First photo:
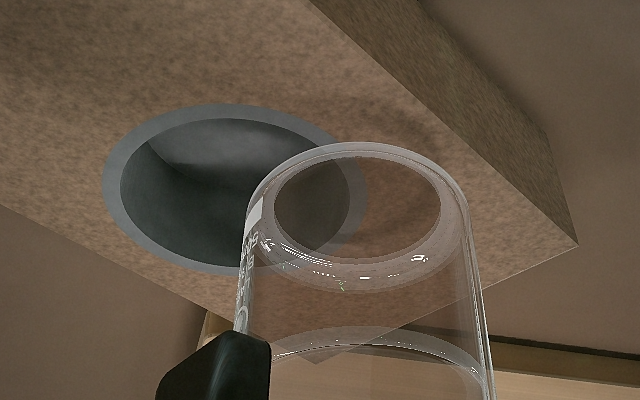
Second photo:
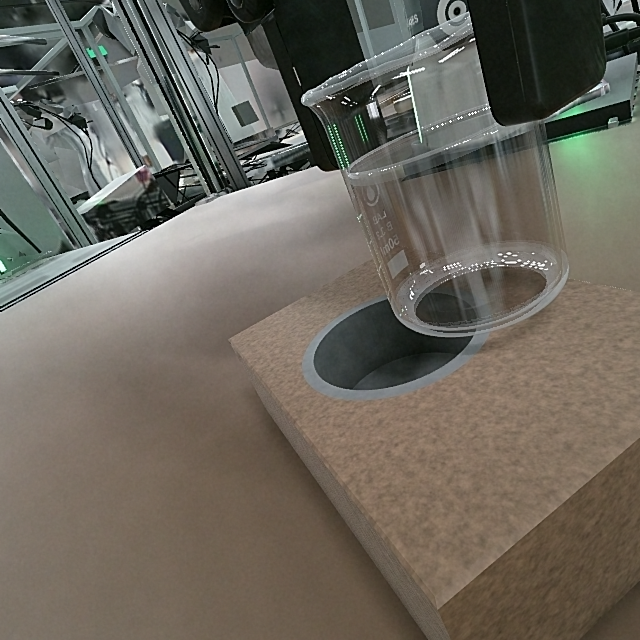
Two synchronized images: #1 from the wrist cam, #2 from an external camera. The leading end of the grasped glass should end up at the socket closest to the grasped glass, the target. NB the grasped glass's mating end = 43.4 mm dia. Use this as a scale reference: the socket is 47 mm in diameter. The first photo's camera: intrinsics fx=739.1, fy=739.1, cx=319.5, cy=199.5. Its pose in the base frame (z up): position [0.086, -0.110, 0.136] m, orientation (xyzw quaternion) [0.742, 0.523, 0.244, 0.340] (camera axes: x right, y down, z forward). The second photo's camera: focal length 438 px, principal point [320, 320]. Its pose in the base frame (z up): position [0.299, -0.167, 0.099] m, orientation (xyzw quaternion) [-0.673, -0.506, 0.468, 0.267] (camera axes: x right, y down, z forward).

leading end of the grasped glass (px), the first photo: [357, 208]
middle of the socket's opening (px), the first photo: [236, 201]
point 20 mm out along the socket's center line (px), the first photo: [229, 282]
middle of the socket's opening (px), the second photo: [390, 335]
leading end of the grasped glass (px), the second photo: [477, 297]
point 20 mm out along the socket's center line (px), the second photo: [368, 273]
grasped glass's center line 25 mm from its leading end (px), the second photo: [452, 207]
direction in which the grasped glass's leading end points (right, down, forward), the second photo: [0.38, 0.83, 0.40]
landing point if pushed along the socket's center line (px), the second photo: [481, 313]
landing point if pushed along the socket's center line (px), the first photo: [356, 190]
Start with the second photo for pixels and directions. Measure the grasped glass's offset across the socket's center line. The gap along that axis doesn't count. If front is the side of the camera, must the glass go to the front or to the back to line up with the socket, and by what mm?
To the back, 2 mm.
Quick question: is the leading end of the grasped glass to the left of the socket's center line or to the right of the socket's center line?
right
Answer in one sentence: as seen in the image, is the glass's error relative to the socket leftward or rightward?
Its error is rightward.
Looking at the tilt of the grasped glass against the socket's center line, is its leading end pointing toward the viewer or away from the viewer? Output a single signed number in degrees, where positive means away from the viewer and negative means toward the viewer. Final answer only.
-1.0
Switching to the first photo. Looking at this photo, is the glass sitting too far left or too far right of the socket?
It's sitting too far right.
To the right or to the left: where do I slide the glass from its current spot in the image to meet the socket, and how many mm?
To the left, 25 mm
